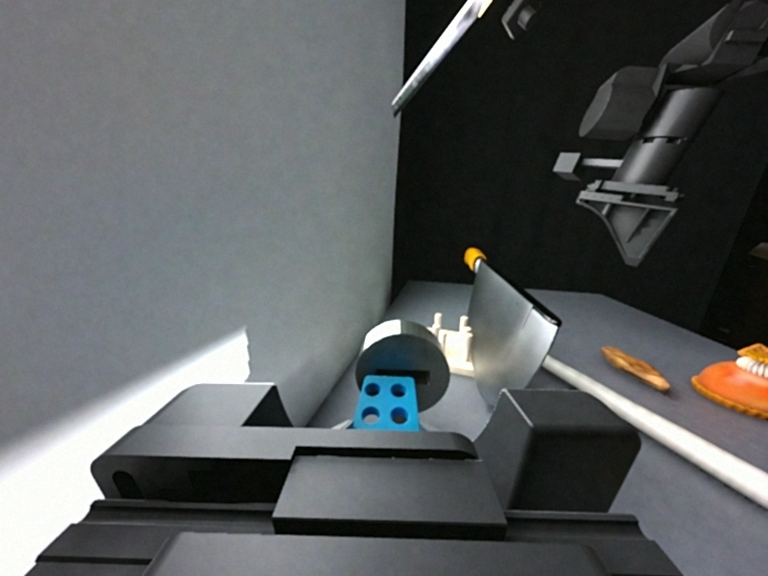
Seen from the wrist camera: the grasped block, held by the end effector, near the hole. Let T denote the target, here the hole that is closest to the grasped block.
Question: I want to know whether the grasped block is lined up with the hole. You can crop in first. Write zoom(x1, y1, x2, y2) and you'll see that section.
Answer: zoom(300, 310, 470, 480)
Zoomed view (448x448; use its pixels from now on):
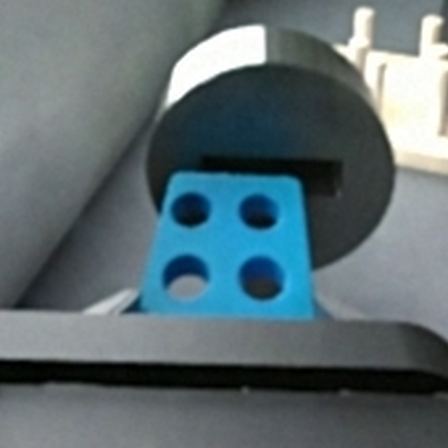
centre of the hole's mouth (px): (269, 176)
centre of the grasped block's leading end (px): (235, 183)
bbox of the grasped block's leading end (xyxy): [173, 171, 296, 196]
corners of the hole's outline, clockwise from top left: (197, 155), (343, 160), (340, 197), (198, 192)
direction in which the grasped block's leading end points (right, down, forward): [0.06, -0.42, 0.90]
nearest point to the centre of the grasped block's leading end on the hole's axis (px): (269, 185)
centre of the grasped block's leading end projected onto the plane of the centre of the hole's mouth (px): (235, 174)

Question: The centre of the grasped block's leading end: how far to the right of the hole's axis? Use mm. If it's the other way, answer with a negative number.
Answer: -10.6

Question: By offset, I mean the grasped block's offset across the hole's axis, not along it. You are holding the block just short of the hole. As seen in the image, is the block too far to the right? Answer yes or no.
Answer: No

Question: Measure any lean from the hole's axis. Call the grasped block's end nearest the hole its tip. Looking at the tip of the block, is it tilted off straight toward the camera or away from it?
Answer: Toward

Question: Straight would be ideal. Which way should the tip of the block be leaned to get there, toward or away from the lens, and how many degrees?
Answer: Away from the lens, 10°

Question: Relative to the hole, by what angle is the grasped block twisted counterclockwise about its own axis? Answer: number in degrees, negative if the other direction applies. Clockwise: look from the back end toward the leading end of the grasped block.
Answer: 1

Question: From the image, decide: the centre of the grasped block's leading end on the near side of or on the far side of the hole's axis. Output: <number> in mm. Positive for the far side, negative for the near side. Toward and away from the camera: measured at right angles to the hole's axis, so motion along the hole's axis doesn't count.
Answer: -0.3
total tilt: 10 degrees
